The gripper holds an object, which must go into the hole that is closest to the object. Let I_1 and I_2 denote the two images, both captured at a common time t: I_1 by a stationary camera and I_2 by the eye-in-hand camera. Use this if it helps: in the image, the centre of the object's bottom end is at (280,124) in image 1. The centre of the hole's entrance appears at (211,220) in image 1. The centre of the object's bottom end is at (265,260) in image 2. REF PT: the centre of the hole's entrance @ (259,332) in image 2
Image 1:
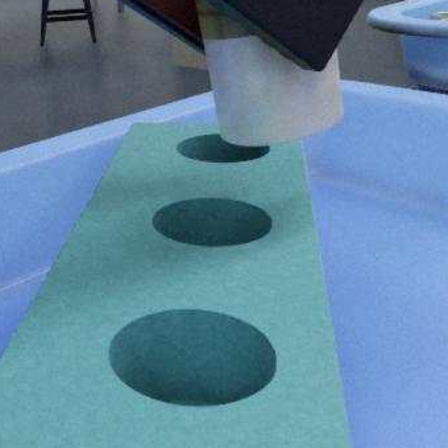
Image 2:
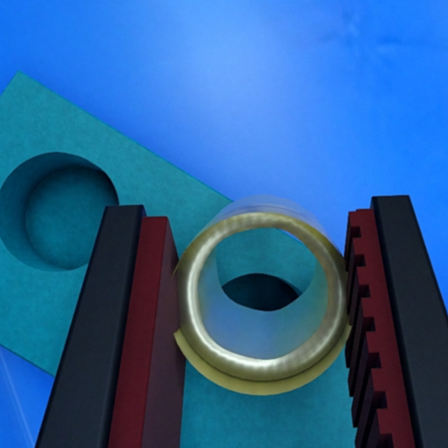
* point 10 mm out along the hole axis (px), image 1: (213,173)
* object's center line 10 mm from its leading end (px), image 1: (273,74)
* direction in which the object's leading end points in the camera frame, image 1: [0.26, 0.88, 0.39]
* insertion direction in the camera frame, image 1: [0.07, 0.90, 0.43]
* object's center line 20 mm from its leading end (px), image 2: (263,286)
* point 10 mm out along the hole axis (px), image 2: (262,339)
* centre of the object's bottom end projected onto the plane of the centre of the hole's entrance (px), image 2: (259,260)
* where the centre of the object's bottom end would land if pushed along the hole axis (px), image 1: (274,208)
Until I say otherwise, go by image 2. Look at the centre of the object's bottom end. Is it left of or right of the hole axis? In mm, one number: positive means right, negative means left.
0.0
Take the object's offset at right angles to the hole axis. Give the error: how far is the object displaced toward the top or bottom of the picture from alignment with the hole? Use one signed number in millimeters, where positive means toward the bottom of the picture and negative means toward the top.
-14.4 mm
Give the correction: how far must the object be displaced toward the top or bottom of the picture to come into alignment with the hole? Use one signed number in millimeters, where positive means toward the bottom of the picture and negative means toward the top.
+14.4 mm
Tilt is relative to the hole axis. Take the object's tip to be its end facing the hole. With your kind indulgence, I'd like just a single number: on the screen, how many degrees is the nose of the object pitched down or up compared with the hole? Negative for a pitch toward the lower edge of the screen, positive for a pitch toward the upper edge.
+10°
